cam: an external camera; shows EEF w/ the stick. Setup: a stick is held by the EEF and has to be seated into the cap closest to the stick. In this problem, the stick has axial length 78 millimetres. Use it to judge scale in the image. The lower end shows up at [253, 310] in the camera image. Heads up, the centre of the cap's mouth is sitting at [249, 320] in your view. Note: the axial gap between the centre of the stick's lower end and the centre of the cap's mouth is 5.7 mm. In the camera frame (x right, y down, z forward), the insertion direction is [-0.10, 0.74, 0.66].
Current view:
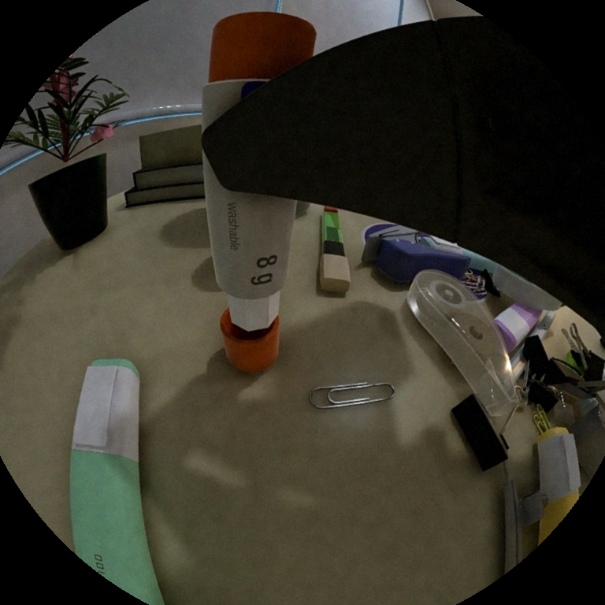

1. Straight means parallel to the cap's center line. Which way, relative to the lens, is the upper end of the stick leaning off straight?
Toward the lens
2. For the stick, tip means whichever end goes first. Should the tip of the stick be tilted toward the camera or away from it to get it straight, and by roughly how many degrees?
Toward the camera, 6°
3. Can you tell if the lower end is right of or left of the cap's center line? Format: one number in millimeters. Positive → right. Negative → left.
1.5
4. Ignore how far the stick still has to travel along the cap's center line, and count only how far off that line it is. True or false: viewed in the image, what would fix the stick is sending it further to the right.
False
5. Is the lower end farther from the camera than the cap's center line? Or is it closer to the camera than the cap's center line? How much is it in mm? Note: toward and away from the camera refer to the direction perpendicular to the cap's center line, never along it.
Closer, 1.1 mm
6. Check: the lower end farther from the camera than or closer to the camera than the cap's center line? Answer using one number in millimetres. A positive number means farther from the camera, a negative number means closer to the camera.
-1.1
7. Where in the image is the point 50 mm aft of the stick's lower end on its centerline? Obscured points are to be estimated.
[253, 152]
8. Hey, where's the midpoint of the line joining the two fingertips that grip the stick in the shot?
[236, 154]
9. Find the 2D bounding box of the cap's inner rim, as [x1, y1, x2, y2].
[223, 303, 275, 340]
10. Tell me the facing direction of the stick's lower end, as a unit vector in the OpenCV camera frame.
[-0.13, 0.66, 0.74]
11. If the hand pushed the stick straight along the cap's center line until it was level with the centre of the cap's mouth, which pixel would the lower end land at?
[253, 322]
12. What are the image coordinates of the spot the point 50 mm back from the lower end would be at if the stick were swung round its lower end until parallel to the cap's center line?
[252, 149]
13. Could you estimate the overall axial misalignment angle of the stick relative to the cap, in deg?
6°
